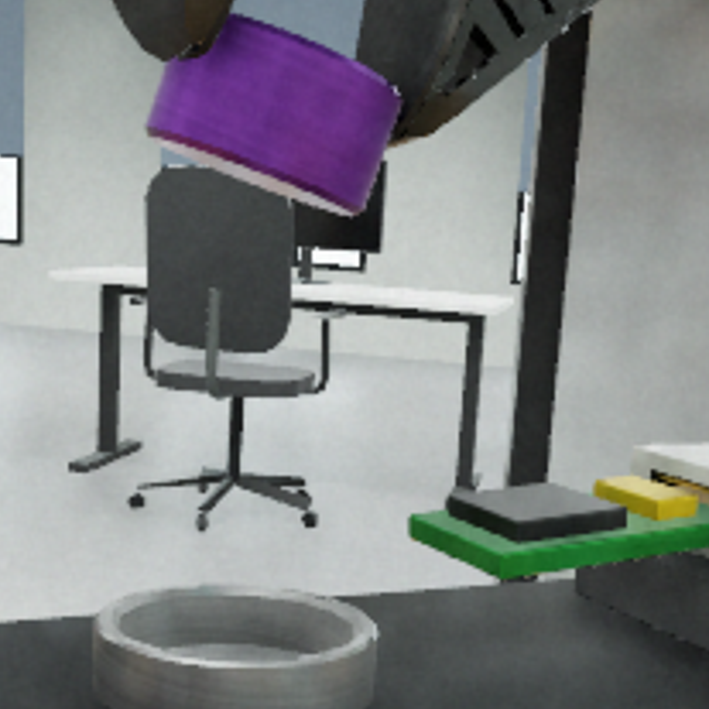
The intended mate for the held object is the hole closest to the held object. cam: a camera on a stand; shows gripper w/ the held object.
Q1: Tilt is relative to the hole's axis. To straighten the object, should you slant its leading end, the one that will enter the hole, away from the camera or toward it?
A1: away
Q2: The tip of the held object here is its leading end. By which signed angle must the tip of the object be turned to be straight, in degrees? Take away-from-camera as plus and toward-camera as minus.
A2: +2.6°
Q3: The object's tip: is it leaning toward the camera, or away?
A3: toward
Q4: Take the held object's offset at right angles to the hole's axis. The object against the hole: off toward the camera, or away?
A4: away
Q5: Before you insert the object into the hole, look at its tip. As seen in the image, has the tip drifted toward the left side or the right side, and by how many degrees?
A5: The left side, 16.5 degrees
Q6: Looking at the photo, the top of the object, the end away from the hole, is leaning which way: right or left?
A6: right
